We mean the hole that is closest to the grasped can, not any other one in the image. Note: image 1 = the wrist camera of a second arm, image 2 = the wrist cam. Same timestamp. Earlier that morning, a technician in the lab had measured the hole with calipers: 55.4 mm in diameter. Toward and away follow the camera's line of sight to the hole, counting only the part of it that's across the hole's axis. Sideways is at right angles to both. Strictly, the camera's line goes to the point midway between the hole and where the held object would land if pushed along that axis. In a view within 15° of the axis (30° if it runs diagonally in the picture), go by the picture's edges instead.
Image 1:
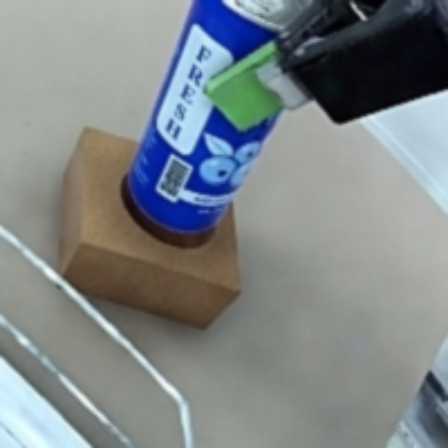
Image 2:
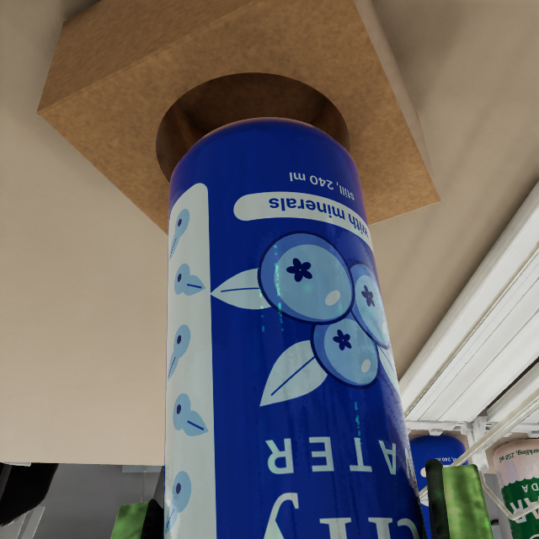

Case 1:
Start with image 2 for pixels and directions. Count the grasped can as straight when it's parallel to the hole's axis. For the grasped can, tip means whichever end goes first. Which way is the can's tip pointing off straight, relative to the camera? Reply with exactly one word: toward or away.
toward
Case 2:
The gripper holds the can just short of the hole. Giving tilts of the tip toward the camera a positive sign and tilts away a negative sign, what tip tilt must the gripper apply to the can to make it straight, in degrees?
-5°
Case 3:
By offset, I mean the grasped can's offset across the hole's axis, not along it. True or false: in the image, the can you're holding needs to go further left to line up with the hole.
True
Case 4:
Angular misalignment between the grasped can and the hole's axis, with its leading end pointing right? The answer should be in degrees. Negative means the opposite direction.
-2
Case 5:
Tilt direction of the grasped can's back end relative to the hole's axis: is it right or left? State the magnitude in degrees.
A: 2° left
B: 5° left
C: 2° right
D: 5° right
C
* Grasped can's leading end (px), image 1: (173, 198)
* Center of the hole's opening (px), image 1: (169, 205)
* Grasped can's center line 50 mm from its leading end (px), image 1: (205, 131)
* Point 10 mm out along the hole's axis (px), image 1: (176, 194)
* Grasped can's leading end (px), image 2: (263, 175)
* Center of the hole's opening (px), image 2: (253, 154)
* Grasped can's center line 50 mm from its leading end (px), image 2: (276, 339)
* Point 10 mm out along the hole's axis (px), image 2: (253, 179)
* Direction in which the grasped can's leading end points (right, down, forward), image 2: [-0.07, -0.86, 0.51]
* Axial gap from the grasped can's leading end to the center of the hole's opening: 8.4 mm
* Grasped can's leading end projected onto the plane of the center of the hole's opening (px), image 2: (262, 154)
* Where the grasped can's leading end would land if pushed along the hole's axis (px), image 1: (166, 207)
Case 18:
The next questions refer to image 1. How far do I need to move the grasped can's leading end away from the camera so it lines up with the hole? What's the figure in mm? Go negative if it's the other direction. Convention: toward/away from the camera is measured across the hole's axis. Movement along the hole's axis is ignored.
2.6
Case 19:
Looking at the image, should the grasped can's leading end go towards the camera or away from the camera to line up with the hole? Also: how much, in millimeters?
Away, 2.6 mm
